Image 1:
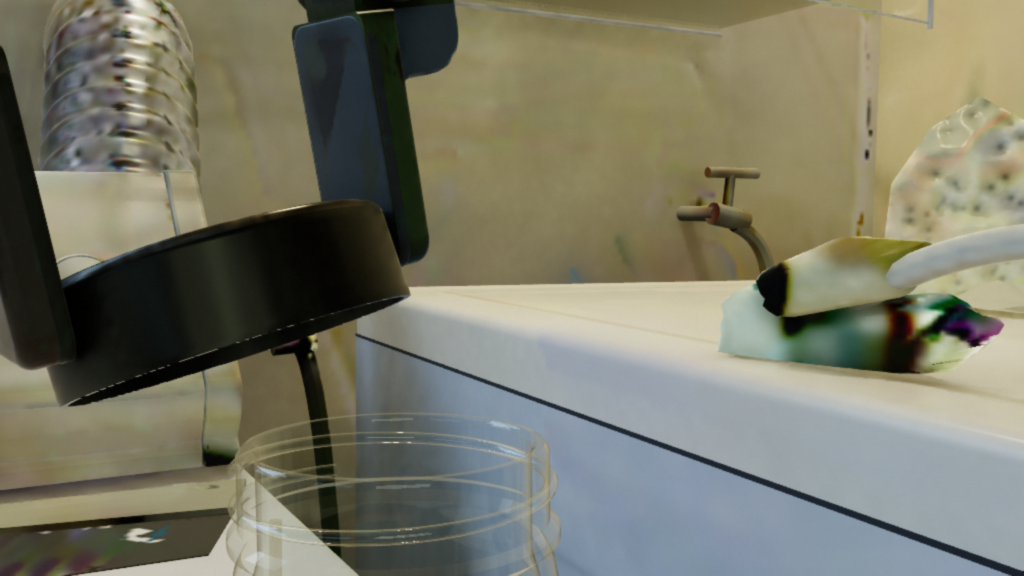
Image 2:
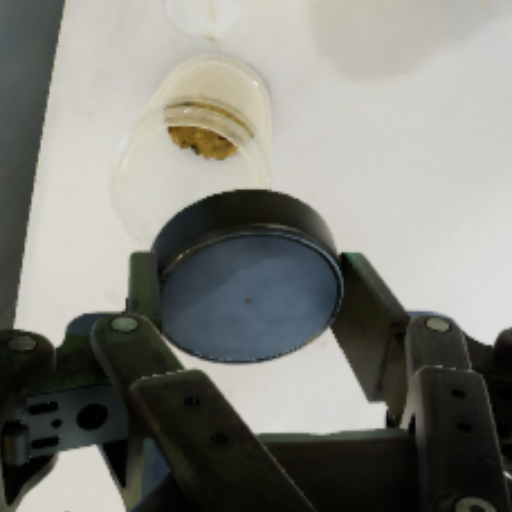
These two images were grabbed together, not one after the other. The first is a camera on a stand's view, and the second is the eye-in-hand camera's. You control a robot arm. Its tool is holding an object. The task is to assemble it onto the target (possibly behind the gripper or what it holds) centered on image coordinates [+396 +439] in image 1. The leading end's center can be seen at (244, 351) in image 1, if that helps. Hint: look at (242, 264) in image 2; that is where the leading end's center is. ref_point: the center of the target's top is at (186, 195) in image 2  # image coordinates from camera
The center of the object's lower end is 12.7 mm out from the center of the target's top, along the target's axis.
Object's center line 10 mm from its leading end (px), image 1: (222, 285)
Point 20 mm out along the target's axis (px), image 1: (397, 302)
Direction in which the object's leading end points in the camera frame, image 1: [0.32, 0.95, -0.03]
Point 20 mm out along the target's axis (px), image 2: (175, 223)
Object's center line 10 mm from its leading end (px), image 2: (247, 291)
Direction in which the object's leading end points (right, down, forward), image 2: [0.01, -0.65, 0.76]
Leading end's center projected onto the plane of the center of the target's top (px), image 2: (245, 244)
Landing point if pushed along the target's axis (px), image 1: (244, 438)

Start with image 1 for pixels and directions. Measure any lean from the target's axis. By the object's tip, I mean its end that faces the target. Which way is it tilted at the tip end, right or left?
right

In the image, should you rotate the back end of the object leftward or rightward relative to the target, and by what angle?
Rightward, 17.9°

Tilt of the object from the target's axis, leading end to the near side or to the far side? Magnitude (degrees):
Near side, 9.3°

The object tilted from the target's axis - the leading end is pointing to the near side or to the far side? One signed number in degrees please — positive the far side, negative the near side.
-9.3

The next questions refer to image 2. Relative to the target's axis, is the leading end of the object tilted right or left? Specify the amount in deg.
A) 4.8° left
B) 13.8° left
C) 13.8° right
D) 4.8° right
B

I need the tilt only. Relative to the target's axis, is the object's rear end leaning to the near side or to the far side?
Far side

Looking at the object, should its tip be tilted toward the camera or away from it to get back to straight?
away

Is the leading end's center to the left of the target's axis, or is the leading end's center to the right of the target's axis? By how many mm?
Right, 19.3 mm

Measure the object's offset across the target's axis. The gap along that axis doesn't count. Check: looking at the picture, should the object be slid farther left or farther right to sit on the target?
Farther left
